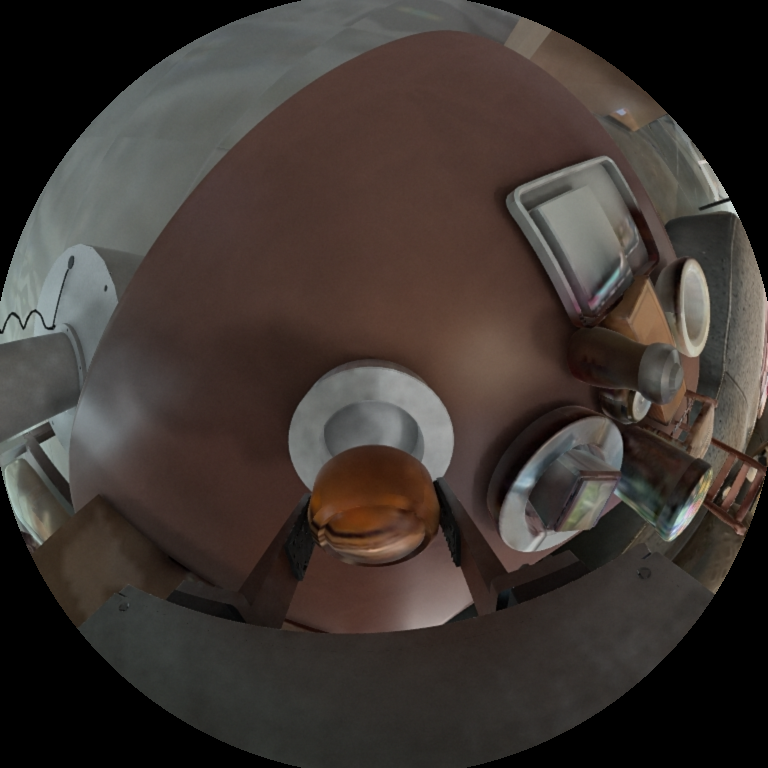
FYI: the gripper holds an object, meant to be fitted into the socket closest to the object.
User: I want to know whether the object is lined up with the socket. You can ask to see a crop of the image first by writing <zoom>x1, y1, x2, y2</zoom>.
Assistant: <zoom>280, 320, 550, 590</zoom>
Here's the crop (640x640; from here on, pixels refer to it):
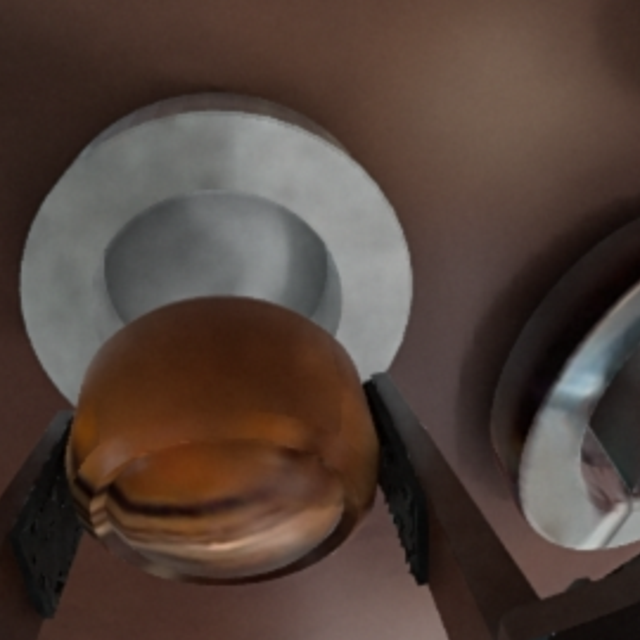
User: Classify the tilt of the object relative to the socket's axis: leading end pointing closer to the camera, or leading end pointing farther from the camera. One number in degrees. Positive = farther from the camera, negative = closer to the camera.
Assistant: -8.5
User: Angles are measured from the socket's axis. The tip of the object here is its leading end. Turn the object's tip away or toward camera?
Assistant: away
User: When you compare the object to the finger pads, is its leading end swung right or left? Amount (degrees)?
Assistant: right, 0.2 degrees
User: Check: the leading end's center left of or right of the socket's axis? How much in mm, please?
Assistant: right, 0.6 mm
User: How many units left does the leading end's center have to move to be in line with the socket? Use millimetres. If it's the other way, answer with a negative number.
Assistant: 0.6
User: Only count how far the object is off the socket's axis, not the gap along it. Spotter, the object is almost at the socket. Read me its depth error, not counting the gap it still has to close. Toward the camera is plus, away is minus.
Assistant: -7.7 mm
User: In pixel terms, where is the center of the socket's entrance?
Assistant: [216, 310]
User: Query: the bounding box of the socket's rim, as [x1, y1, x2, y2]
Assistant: [90, 190, 342, 411]
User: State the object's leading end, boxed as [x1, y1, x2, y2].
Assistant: [93, 292, 349, 475]
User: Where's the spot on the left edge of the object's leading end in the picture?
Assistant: [93, 396]
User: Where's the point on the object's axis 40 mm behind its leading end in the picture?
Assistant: [225, 528]
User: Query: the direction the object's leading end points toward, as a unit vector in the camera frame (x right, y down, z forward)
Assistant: [-0.05, -0.38, 0.92]
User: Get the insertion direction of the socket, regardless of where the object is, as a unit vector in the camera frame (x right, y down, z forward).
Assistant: [-0.05, -0.24, 0.97]
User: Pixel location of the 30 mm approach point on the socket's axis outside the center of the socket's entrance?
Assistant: [218, 367]
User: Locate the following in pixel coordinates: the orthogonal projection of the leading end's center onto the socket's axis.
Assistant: [218, 371]
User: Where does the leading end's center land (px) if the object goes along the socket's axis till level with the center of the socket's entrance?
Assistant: [219, 333]
